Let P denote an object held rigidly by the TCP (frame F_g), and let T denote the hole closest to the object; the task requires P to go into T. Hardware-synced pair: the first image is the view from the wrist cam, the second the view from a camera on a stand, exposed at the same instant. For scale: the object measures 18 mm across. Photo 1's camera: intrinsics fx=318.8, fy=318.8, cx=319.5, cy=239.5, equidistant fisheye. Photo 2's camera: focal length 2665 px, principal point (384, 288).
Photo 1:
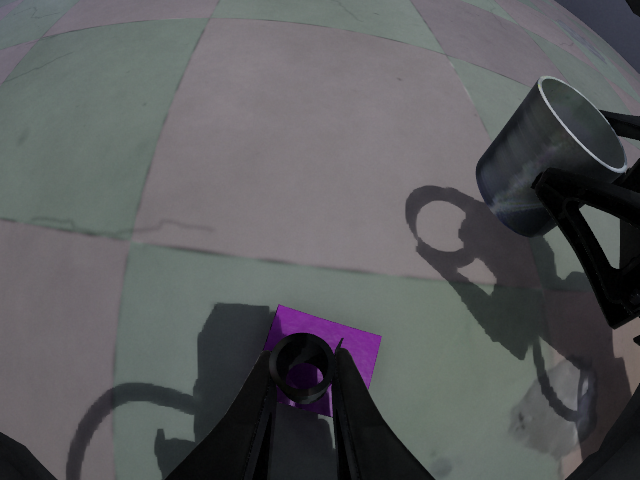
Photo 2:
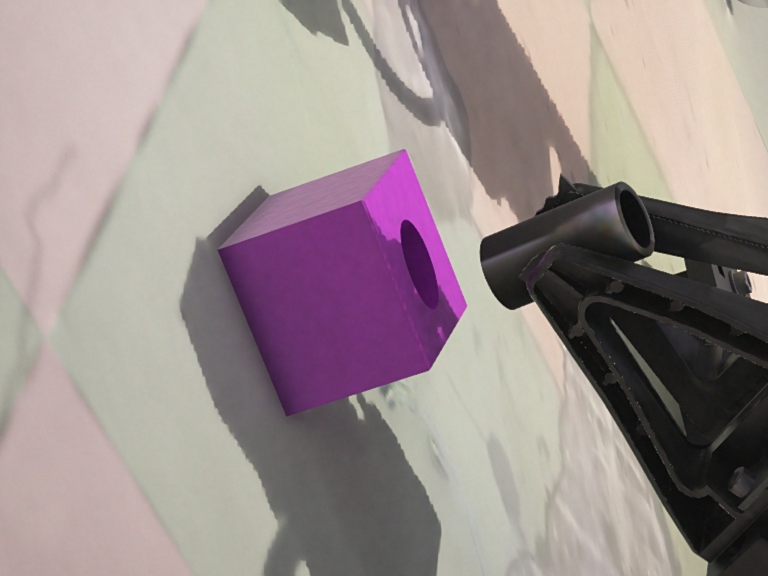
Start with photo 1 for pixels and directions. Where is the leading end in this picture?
(304, 380)
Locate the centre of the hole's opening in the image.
(313, 367)
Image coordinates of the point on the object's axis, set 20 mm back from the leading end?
(303, 372)
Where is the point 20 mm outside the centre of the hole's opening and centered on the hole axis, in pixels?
(319, 365)
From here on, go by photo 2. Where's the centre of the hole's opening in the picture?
(419, 264)
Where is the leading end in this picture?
(499, 273)
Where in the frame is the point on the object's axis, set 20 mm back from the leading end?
(574, 243)
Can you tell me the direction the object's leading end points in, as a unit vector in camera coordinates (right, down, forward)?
[-0.84, 0.34, 0.43]
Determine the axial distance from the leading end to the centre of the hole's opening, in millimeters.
18
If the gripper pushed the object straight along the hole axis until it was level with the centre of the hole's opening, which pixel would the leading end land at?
(428, 297)
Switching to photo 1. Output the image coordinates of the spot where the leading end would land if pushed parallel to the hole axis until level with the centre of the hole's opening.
(301, 381)
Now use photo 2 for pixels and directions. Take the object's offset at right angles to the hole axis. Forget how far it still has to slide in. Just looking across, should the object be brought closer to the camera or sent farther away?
farther away
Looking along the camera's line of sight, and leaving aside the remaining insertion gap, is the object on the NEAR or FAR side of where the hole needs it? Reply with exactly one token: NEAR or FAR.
NEAR
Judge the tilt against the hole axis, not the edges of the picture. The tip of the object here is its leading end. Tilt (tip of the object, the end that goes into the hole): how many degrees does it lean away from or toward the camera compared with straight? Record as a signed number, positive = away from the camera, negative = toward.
9°
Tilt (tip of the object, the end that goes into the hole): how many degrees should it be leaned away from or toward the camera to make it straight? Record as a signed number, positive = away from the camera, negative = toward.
-9°
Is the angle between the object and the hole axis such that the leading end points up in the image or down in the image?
down
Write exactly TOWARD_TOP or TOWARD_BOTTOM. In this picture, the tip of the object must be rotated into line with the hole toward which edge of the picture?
TOWARD_TOP
